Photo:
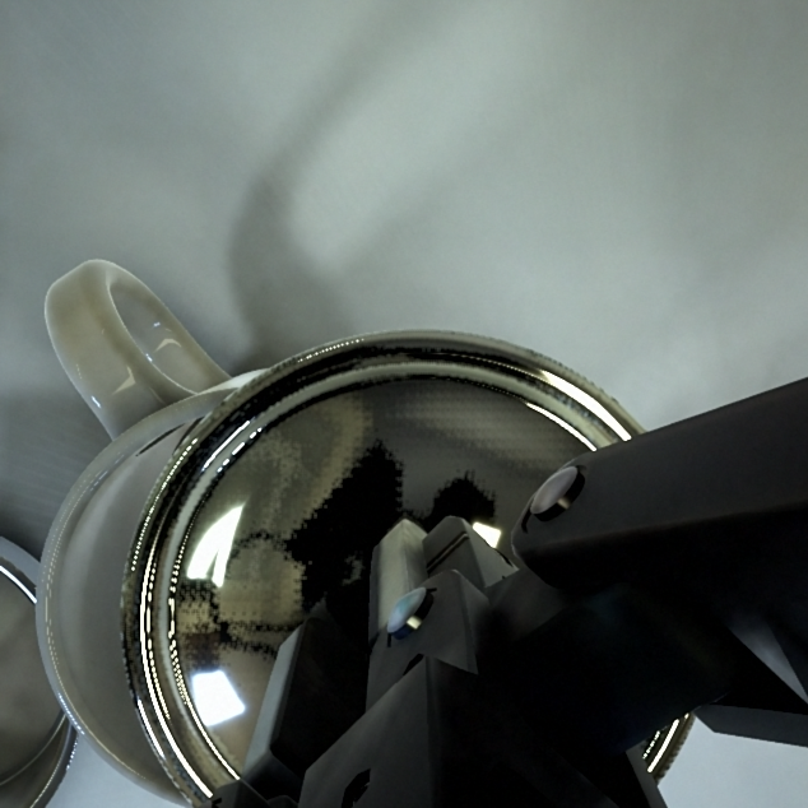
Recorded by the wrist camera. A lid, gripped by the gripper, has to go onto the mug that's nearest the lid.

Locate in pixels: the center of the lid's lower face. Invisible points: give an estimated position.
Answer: (419, 621)
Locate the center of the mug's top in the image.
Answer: (265, 609)
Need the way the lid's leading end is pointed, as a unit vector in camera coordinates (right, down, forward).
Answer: [-0.02, -0.10, 0.99]
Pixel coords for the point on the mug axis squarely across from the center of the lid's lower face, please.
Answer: (258, 641)
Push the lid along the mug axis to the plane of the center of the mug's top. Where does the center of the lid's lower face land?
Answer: (410, 592)
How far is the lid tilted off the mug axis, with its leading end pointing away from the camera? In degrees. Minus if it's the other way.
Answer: -1
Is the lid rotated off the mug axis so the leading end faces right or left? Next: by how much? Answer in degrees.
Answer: right, 5°
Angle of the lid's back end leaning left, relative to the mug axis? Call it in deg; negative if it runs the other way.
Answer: 5
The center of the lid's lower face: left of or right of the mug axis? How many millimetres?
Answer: right, 26.8 mm
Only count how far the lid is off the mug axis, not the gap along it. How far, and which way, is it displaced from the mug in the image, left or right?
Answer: 26.8 mm right
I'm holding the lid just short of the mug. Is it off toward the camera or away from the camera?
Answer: It's off toward the camera.
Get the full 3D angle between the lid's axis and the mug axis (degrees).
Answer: 5°
